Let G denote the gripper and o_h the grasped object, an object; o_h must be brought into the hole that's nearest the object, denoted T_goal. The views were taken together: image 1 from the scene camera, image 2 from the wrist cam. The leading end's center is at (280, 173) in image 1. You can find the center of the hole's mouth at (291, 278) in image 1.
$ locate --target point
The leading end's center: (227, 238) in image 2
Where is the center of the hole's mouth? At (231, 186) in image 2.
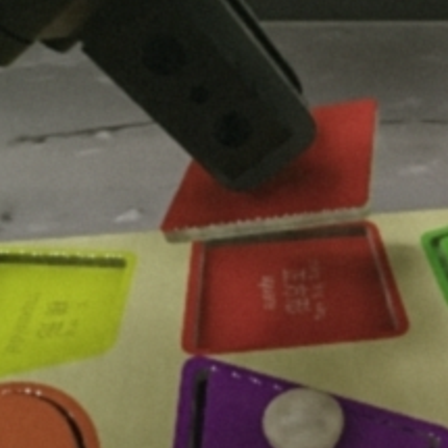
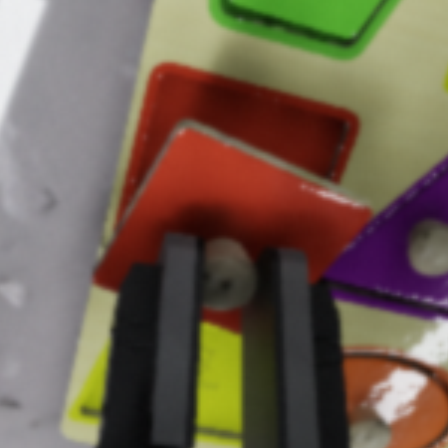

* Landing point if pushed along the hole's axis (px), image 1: (288, 272)
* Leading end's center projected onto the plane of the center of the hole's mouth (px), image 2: (221, 185)
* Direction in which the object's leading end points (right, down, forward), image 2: [-0.06, -0.65, 0.76]
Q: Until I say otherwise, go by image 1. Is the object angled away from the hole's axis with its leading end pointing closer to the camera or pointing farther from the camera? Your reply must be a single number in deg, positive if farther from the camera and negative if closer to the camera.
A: 4
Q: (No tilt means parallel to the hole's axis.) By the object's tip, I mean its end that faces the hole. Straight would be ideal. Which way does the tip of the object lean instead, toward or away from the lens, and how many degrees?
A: Away from the lens, 4°
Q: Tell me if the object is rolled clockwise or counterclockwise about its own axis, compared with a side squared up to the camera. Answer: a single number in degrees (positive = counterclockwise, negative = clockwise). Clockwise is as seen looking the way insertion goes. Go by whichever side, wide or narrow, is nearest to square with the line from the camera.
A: -19
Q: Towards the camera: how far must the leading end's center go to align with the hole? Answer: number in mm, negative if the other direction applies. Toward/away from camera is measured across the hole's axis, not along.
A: 2.4
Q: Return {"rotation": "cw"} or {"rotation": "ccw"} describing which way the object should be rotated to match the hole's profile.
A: {"rotation": "ccw"}
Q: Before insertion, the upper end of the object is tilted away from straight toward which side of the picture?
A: Left
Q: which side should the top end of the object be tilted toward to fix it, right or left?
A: right
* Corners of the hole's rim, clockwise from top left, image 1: (201, 235), (368, 223), (401, 330), (190, 349)
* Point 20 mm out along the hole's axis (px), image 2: (237, 223)
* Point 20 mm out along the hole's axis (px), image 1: (285, 204)
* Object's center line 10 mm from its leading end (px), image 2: (230, 272)
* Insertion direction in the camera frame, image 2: [-0.05, -0.47, 0.88]
